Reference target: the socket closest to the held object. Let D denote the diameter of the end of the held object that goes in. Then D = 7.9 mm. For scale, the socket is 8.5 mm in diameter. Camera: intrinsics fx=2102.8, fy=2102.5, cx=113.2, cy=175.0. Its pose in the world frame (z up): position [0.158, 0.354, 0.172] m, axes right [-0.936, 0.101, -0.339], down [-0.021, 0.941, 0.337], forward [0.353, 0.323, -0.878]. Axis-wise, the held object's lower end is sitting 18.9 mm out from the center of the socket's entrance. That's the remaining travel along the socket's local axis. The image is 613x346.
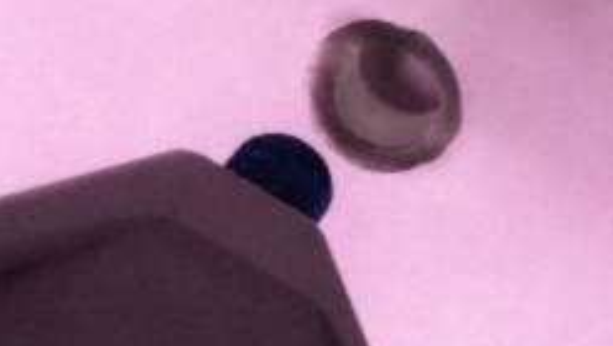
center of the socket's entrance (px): [385, 98]
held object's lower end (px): [280, 182]
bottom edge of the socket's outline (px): [383, 149]
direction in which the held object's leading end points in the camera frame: [0.35, -0.35, 0.87]
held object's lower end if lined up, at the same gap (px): [326, 179]
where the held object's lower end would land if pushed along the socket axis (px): [344, 101]
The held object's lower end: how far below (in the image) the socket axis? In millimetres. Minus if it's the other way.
0.7
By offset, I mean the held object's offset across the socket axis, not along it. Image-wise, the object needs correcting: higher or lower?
Higher
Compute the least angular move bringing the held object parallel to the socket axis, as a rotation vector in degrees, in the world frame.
[1, -1, 0]
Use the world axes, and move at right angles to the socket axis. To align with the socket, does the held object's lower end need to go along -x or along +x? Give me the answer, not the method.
-x
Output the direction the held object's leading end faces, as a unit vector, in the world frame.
[-0.01, -0.02, -1.00]
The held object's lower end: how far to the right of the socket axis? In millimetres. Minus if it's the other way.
-3.4
